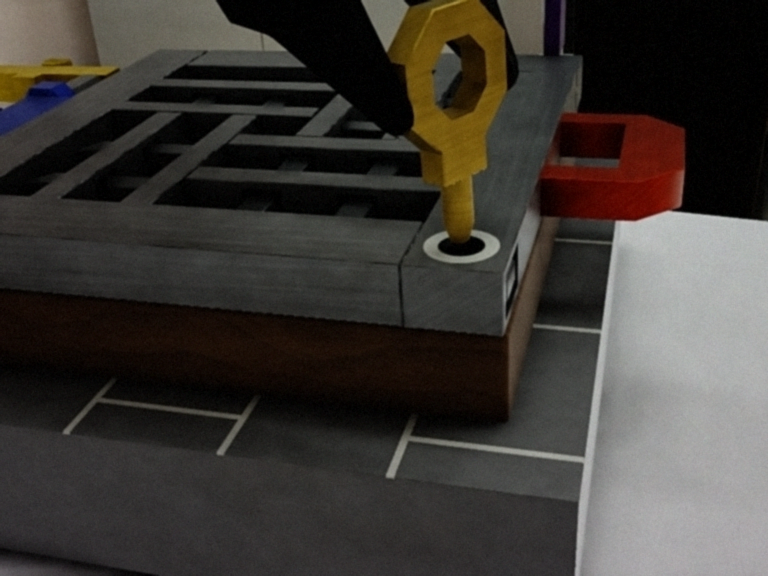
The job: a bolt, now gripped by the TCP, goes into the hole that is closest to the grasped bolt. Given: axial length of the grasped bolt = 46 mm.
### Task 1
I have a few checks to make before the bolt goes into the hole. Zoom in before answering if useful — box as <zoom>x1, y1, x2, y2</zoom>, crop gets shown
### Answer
<zoom>380, 90, 600, 310</zoom>
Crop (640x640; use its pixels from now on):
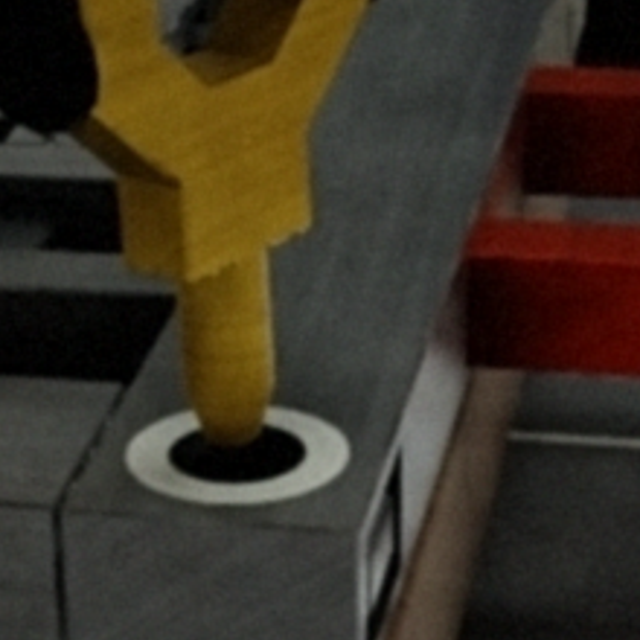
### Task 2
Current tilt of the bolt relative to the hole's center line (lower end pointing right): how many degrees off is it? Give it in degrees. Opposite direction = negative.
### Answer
3
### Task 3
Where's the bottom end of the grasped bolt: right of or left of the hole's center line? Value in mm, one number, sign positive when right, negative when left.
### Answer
-0.2
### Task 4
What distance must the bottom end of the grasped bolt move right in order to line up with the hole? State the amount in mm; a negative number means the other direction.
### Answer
0.2
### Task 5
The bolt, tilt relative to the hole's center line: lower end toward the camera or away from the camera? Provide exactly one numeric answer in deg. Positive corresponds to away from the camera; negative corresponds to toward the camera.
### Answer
-1
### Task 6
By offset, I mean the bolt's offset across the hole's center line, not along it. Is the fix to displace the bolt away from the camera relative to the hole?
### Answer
Yes
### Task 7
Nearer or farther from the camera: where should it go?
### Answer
farther
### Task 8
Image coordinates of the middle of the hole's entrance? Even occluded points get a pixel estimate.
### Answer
(236, 452)
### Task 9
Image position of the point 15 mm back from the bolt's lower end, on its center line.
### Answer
(217, 226)
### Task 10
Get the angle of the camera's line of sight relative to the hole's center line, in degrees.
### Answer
64
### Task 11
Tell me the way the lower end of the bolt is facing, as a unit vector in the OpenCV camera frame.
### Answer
[0.10, 0.88, 0.46]
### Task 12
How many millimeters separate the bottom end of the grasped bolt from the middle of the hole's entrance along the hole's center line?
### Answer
1.6 mm
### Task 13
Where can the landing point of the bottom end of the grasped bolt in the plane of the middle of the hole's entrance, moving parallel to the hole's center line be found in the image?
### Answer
(233, 458)
